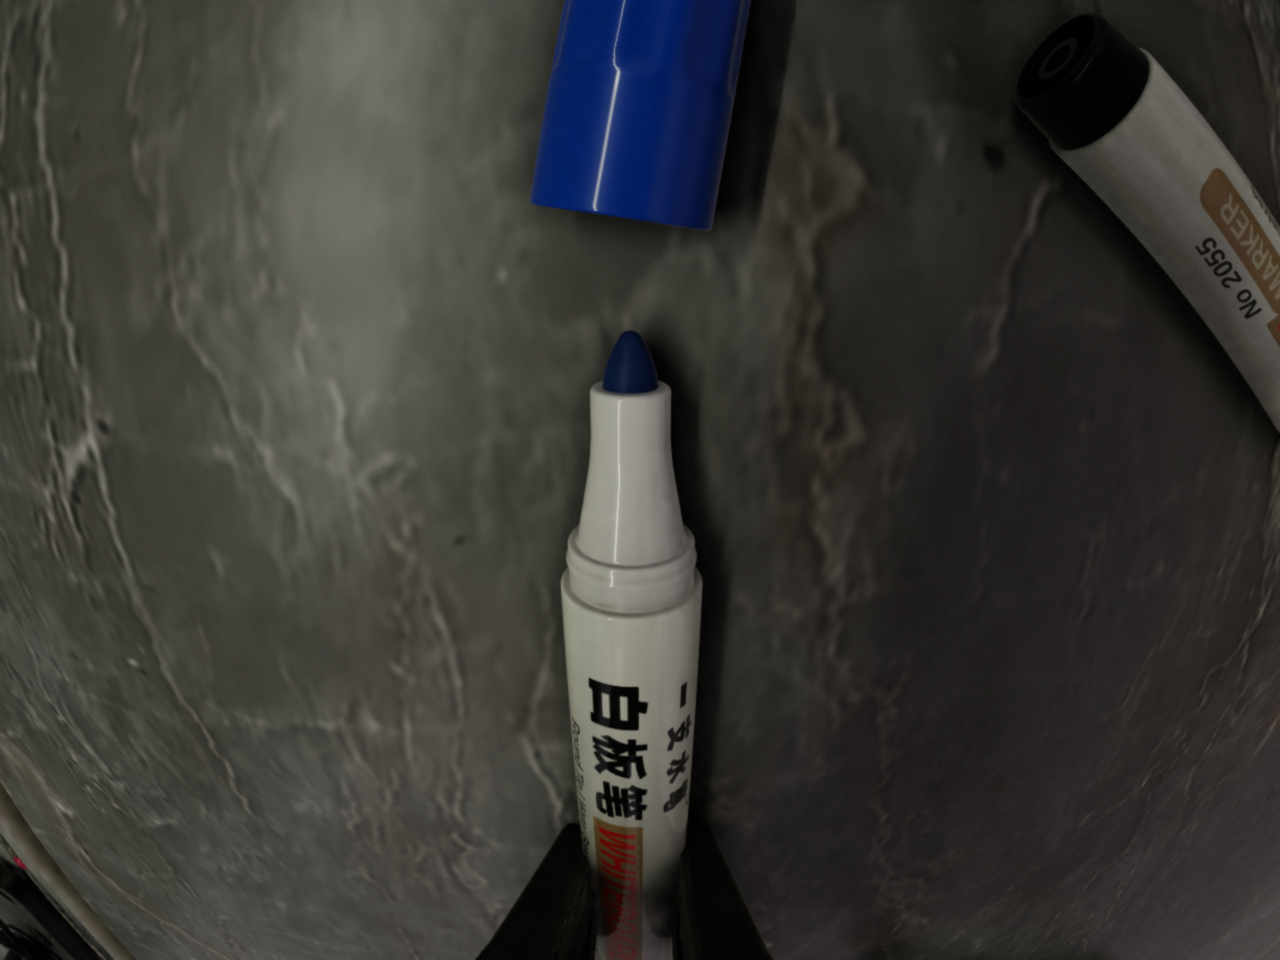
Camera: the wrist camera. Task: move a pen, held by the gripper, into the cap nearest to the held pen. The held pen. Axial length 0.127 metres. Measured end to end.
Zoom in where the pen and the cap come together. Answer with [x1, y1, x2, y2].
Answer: [370, 10, 950, 590]
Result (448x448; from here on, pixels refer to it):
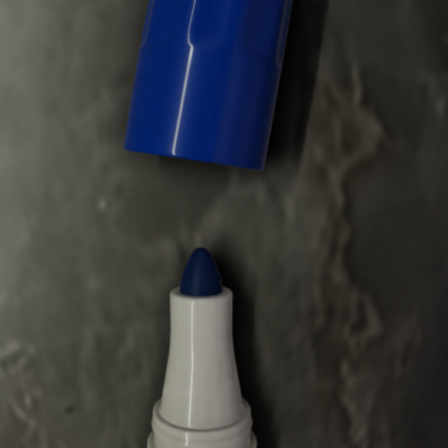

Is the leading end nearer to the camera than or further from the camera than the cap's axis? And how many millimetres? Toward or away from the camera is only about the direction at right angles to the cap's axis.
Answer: Unclear from this view: probably between 7.0 mm nearer and 8.0 mm further. I'd look again from closer, or from another side.

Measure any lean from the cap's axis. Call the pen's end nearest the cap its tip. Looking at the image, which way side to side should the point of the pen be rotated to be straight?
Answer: Right

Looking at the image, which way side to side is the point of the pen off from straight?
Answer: Left

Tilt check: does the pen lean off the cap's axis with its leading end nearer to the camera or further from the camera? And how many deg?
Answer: further, 1 deg

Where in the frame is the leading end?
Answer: [201, 247]

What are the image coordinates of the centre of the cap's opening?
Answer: [193, 158]

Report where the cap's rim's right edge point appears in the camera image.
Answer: [254, 169]

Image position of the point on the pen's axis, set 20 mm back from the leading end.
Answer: [201, 412]

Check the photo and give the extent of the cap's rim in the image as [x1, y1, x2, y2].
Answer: [132, 150, 253, 169]

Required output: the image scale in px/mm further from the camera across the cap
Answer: 0.3

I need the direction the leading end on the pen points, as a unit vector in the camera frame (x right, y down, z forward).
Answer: [0.00, -0.92, -0.39]

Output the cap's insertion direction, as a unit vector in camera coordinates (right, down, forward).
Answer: [0.16, -0.90, -0.40]

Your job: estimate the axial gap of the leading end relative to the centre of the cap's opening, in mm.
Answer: 9.3 mm

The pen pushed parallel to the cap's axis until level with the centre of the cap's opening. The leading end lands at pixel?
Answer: [215, 161]

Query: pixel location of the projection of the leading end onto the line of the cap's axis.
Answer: [179, 248]
